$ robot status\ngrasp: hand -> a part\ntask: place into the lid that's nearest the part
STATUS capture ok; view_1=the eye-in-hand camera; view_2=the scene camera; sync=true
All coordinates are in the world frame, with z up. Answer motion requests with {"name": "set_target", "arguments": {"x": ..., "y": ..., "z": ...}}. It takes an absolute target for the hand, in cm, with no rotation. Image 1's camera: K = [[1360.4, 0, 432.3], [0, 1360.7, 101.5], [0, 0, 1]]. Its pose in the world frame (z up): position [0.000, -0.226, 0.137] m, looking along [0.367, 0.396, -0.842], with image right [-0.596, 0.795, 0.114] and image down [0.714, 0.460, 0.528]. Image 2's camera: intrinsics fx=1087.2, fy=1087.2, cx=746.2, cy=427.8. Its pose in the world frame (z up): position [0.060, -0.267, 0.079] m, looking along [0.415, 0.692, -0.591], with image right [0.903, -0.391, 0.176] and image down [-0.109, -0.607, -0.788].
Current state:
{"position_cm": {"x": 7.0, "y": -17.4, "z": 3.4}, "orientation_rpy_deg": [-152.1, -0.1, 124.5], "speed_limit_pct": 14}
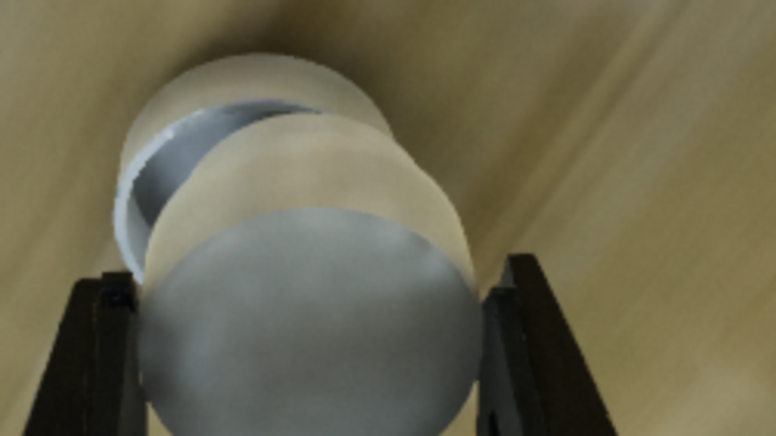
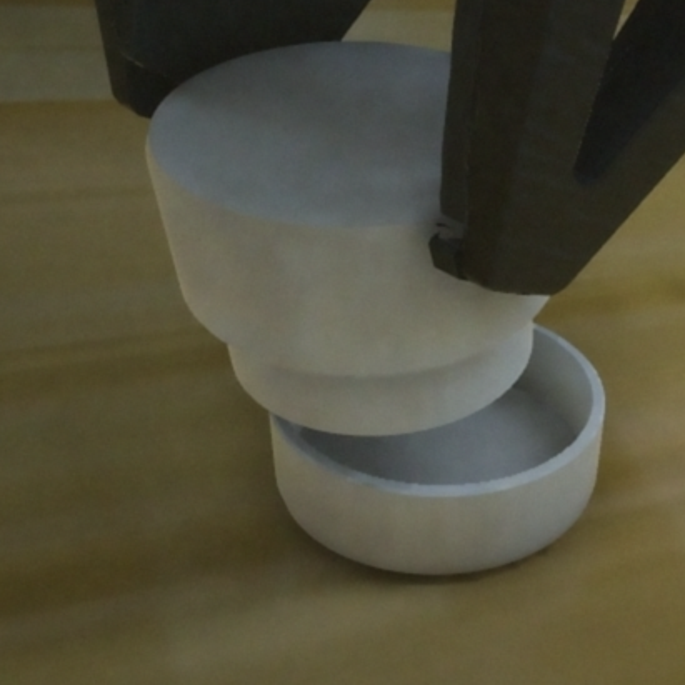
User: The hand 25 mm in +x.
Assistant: {"name": "set_target", "arguments": {"x": 9.5, "y": -17.4, "z": 3.4}}
